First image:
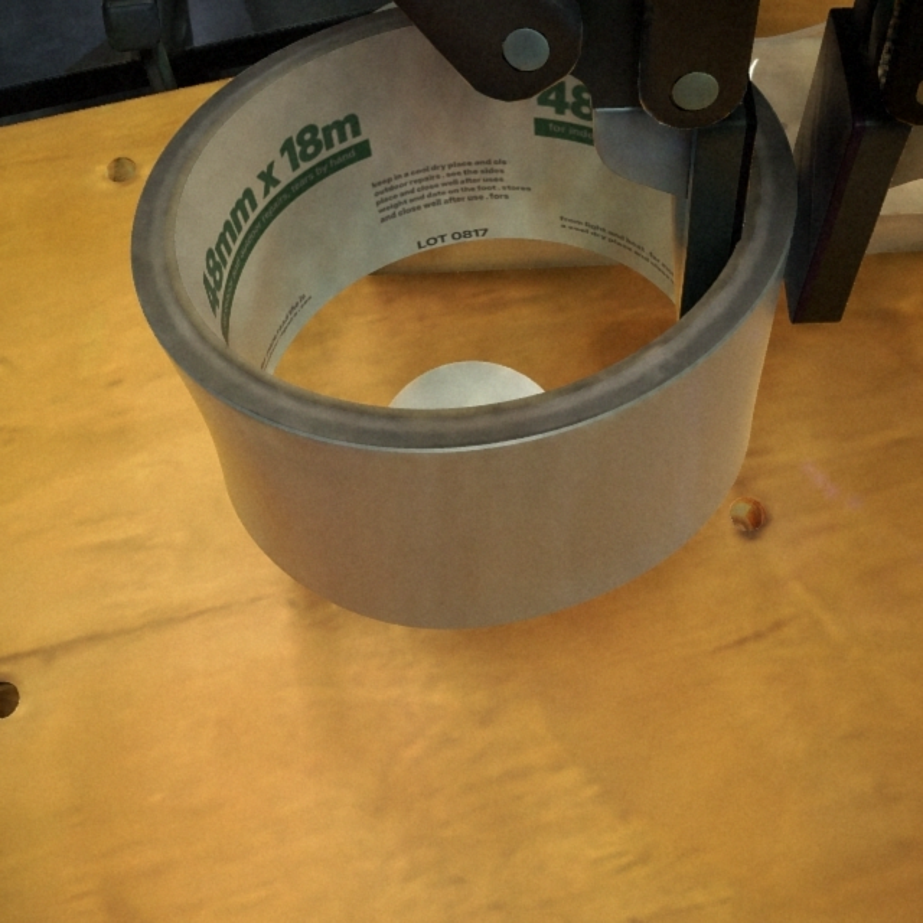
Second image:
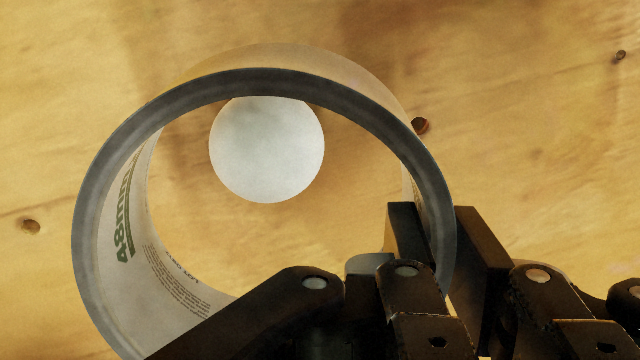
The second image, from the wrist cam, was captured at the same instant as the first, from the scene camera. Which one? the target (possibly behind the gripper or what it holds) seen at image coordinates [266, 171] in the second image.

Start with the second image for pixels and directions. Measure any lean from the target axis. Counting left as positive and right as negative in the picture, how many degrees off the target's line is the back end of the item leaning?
4°

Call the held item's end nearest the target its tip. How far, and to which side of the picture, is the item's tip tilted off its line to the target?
4° to the right

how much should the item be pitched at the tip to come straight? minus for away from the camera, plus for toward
+10°

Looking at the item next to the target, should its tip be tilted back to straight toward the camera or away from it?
Its tip should be tilted back toward the camera.

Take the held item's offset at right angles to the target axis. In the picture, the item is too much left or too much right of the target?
Too much right
